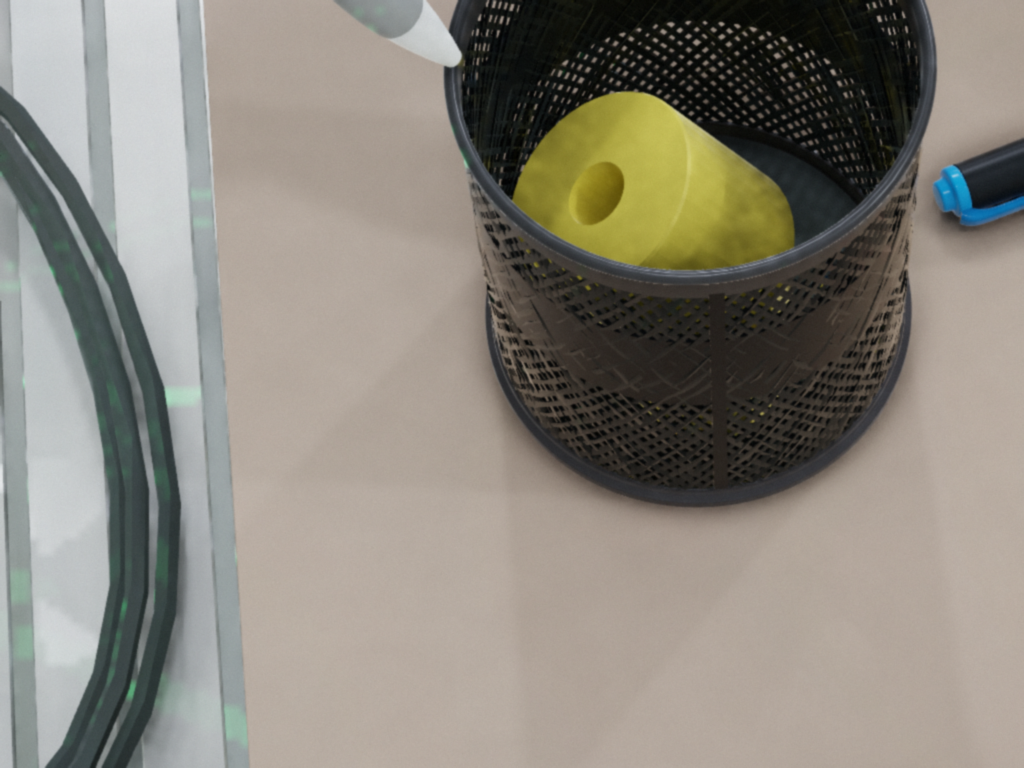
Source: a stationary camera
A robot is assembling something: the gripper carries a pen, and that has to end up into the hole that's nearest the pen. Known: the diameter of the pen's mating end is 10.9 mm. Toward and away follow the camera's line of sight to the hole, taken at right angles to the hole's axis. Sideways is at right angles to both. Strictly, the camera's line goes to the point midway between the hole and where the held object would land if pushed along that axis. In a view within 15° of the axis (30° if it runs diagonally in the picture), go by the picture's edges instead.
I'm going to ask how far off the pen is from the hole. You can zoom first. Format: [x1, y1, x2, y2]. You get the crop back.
[290, 0, 690, 400]
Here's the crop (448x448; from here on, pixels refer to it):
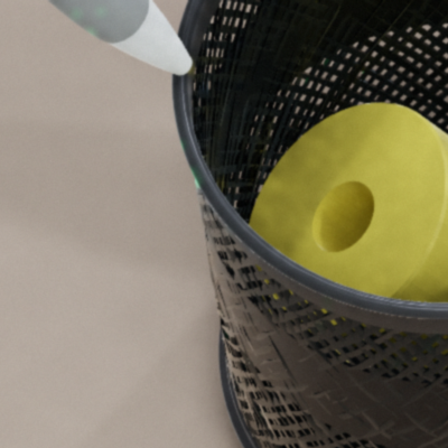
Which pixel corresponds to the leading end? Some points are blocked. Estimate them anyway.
[183, 66]
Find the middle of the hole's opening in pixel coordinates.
[343, 216]
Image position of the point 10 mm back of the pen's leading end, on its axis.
[145, 33]
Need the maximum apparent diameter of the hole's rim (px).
78 px
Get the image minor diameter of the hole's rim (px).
54 px
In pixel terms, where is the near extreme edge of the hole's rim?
[365, 232]
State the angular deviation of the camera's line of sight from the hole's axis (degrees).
46°
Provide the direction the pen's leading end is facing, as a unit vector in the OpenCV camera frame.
[0.55, 0.40, 0.73]
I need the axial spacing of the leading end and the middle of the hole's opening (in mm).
41 mm
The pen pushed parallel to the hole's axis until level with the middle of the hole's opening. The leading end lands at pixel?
[347, 178]
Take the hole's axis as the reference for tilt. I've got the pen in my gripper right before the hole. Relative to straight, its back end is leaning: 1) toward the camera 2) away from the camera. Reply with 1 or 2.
1
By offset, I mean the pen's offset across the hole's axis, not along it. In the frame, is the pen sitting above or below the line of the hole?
Above
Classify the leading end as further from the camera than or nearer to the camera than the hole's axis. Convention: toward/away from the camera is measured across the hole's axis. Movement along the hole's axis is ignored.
further
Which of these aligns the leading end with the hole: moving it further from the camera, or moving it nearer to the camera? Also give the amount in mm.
nearer, 4 mm
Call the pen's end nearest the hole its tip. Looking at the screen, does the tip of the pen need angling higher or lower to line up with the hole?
Higher
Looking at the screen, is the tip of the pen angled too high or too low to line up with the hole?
Too low
